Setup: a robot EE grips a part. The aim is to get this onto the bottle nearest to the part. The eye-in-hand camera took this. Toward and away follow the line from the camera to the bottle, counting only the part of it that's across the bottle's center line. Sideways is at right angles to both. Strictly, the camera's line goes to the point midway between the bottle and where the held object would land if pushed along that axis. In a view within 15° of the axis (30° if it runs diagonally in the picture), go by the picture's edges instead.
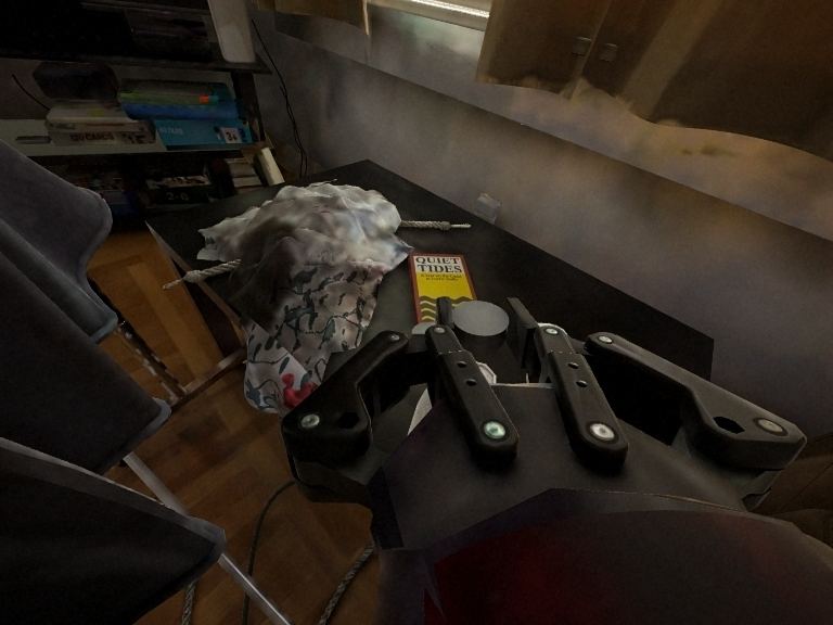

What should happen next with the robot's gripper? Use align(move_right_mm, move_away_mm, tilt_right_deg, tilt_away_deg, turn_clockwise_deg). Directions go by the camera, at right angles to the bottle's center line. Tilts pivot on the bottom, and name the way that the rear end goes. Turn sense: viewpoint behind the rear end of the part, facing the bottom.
align(11.3, -2.1, 12, -5, 0)

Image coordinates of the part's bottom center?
(477, 334)

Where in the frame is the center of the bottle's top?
(477, 377)

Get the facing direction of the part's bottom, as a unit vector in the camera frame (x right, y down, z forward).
[0.01, 0.79, 0.61]

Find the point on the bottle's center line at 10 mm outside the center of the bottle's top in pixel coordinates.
(482, 368)

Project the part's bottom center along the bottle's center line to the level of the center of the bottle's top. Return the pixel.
(462, 366)

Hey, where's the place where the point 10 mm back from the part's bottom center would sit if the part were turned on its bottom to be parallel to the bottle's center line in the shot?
(482, 322)

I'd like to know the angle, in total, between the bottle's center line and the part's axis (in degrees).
13°
